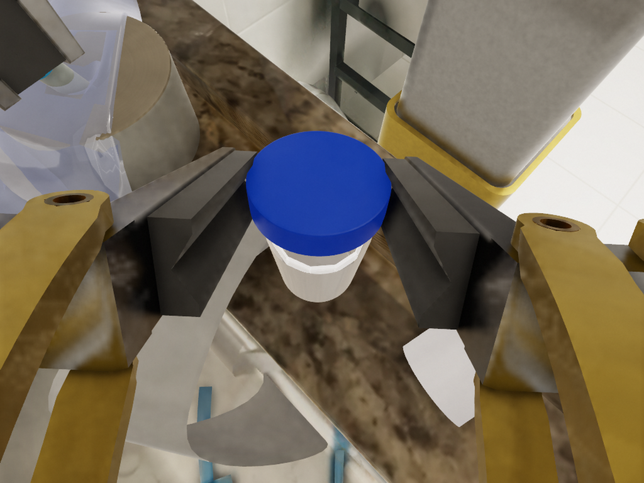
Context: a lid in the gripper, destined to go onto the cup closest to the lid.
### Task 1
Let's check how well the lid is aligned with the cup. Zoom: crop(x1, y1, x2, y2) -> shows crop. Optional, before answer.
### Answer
crop(190, 50, 440, 300)
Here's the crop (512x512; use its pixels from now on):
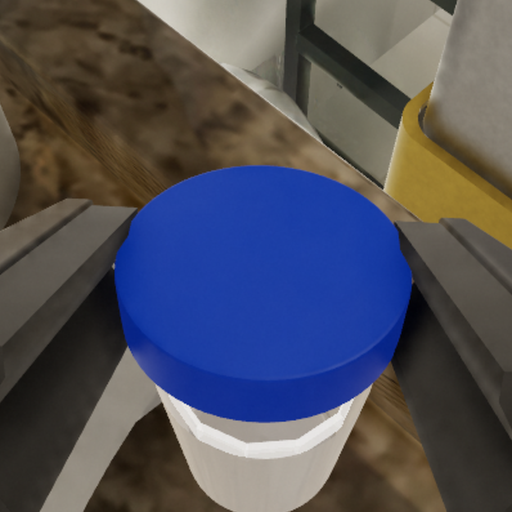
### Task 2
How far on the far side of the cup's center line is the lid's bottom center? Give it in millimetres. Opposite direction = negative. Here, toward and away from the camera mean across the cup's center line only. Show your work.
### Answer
Bottom at [262, 305], cup at [263, 355]
Gap along the axis ≈ 26.1 mm
Pushed straight on, it lands at [260, 370]
Its miss has a component of 15.8 px nearer to the camera
Scale that way ≈ 4.65 px/mm
Offset = 15.8 / 4.65 = 3.4 mm
Final answer: -3.4
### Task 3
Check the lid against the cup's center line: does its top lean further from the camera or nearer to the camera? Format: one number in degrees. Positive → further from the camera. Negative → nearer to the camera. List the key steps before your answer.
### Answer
If it were straight, the lid would be seen about 29° from end-on
It's seen about 42° from end-on
Its top leans 42 - 29 = 13° further from the camera, so its bottom points nearer to the camera
Final answer: 13
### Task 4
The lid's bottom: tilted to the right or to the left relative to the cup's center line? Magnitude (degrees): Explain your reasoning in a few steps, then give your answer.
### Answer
Bottom at [262, 305]
10 mm back along its center line: [264, 261]
If it were straight, that would be at [263, 272]
The difference has a component of 0.7 px to the right
At about 6.58 px/mm, that's 0.7 / 6.58 = 0.1 mm
Its top leans asin(0.1 / 10) = 1° that way, so its bottom points to the left
Final answer: Left, 1°
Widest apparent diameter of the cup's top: 199 px
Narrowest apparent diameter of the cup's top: 179 px
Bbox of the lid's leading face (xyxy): [121, 210, 401, 422]
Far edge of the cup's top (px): [266, 268]
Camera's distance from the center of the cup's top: 15.1 cm
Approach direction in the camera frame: [-0.02, 0.39, 0.92]
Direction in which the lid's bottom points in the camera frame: [-0.04, 0.57, 0.82]
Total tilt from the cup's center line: 12°
